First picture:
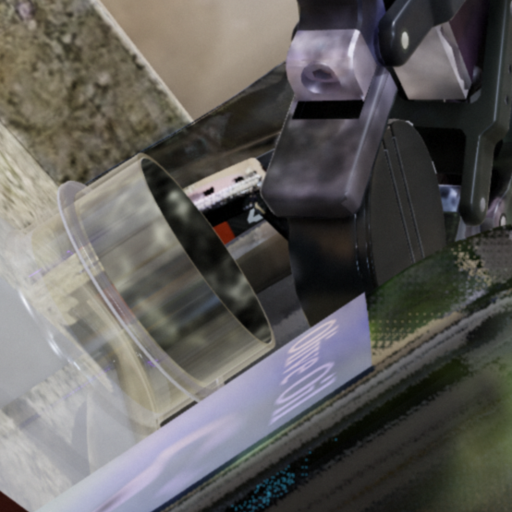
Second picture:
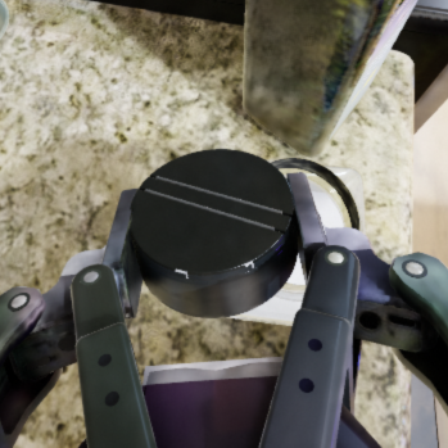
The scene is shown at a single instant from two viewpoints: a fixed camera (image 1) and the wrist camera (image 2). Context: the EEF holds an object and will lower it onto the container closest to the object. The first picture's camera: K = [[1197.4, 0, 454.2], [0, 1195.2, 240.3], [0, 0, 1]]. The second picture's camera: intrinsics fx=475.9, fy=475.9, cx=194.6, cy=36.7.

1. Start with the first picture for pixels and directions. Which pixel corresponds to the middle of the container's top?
(208, 250)
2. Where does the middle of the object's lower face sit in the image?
(335, 239)
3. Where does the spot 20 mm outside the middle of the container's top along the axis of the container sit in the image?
(285, 199)
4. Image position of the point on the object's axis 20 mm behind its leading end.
(412, 234)
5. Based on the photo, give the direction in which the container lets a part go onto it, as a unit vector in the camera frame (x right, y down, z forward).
[-0.83, 0.55, -0.02]
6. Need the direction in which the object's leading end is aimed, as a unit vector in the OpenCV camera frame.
[-0.95, 0.07, 0.29]
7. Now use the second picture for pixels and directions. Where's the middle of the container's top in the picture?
(297, 217)
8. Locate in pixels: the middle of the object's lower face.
(217, 243)
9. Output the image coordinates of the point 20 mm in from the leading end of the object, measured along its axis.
(209, 200)
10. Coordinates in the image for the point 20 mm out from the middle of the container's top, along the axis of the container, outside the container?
(303, 206)
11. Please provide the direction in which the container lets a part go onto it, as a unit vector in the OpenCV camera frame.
[0.07, 0.52, 0.85]
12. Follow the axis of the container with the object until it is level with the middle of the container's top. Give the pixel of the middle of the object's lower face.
(219, 251)
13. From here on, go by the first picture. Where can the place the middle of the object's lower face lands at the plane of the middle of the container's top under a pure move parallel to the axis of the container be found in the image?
(259, 289)
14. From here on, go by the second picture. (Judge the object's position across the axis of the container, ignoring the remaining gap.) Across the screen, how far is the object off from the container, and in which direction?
32 mm to the left
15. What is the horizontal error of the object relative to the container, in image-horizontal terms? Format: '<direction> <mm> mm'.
left 32 mm
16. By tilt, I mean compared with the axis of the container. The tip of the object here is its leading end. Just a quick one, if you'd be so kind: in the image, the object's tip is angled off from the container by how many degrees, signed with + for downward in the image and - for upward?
+34°
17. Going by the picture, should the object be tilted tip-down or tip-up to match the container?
tip-up
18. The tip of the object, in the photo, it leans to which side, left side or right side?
right
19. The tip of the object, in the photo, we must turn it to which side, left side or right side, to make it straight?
left
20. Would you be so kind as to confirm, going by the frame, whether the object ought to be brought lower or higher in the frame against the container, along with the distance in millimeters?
Higher, 12 mm
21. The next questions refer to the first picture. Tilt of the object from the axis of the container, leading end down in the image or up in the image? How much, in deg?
up, 27 degrees
